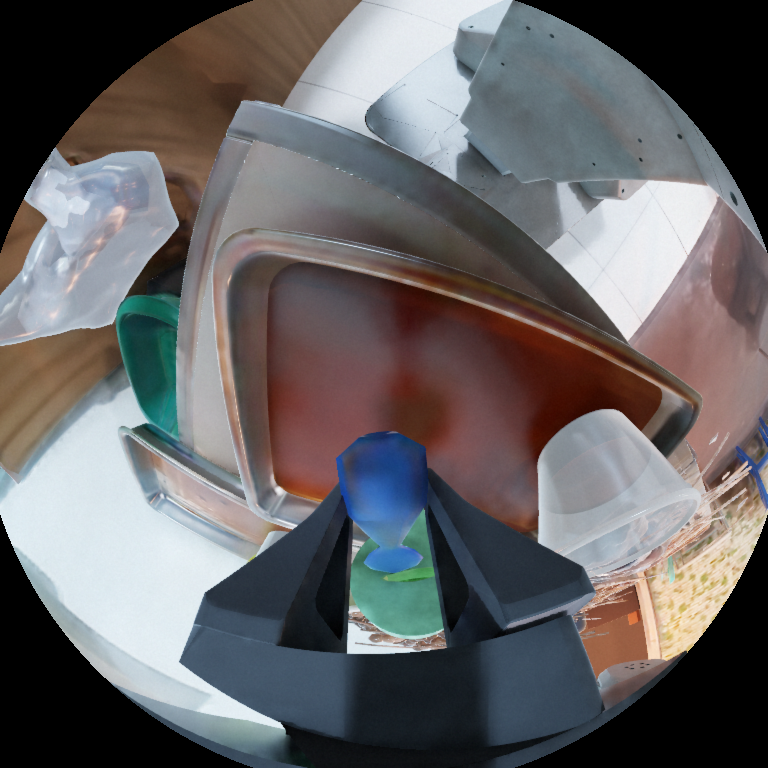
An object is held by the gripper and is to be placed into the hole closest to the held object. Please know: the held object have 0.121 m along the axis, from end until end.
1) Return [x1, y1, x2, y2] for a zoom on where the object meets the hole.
[300, 430, 470, 600]
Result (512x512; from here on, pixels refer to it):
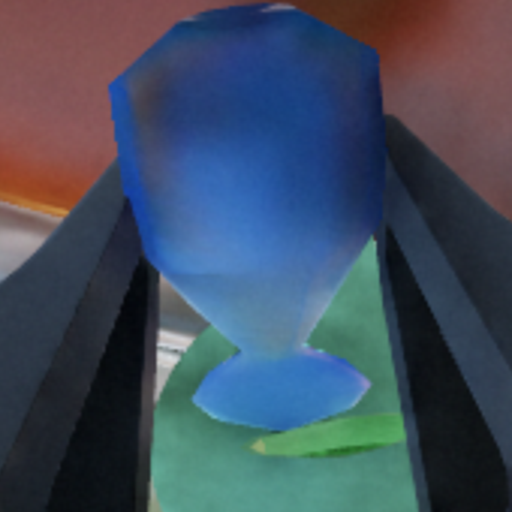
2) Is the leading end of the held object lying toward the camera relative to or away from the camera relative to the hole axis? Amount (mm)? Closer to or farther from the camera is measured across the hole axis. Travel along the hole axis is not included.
away, 3 mm
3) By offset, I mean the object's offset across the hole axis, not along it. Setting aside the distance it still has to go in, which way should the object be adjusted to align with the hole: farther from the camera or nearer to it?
Nearer
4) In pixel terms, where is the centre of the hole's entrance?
(343, 437)
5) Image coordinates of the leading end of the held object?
(285, 423)
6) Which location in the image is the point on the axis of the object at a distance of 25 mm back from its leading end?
(281, 385)
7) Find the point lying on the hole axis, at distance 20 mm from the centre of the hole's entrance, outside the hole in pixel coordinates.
(345, 409)
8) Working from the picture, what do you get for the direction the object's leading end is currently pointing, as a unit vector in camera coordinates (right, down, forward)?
[0.06, 0.82, 0.57]
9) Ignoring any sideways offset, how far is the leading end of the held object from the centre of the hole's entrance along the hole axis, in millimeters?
1 mm
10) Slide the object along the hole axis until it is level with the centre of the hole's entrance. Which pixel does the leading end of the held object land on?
(286, 425)
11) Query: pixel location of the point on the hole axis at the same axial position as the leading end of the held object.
(344, 435)
